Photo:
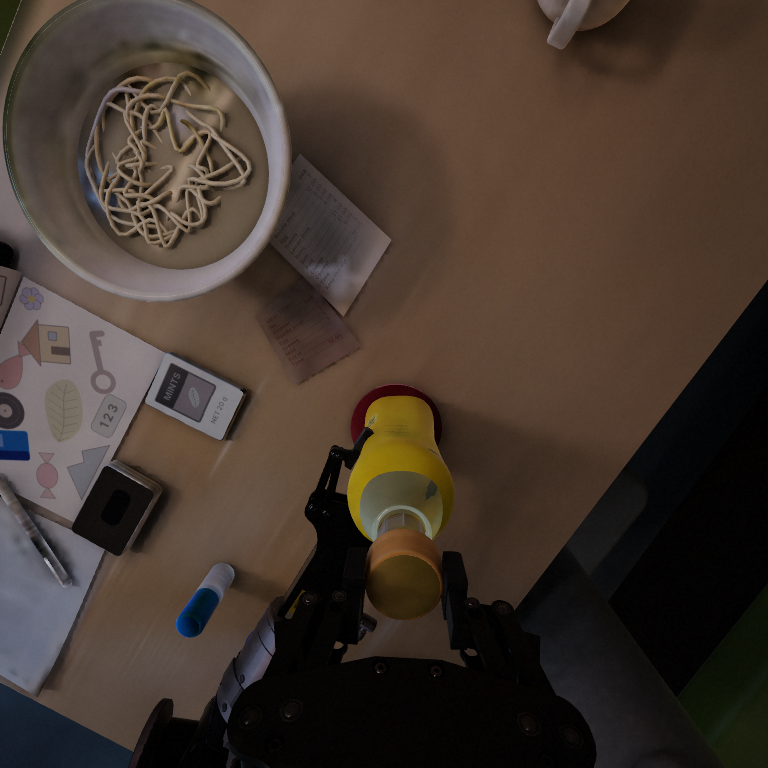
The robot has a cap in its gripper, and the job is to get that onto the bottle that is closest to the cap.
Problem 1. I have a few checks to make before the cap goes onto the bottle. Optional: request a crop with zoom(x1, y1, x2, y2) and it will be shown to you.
zoom(320, 450, 490, 620)
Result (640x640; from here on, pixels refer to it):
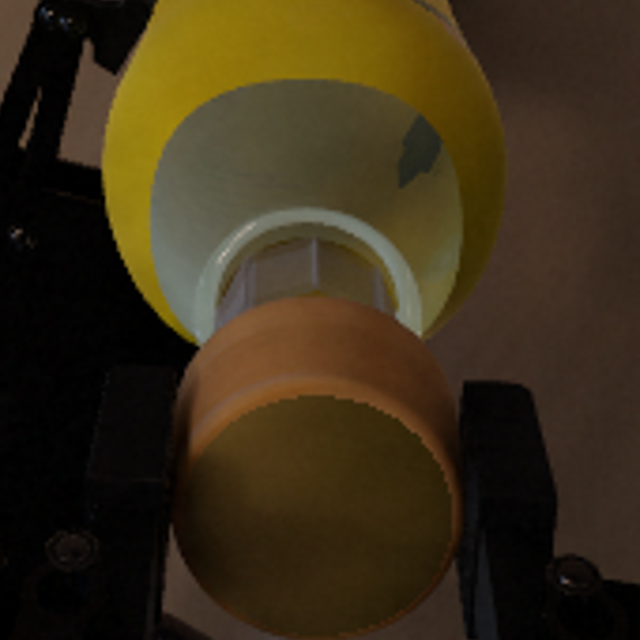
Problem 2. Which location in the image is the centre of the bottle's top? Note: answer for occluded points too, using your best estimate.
(309, 371)
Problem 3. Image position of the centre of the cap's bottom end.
(314, 422)
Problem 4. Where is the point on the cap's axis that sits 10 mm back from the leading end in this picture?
(316, 478)
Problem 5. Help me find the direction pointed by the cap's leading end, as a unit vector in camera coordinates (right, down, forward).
[0.03, -0.19, 0.98]
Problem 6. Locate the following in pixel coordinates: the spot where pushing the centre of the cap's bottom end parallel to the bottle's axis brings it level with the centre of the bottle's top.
(310, 282)
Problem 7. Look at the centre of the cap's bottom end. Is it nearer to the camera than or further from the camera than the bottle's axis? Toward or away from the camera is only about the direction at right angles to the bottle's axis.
nearer
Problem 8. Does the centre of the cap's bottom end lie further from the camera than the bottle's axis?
no
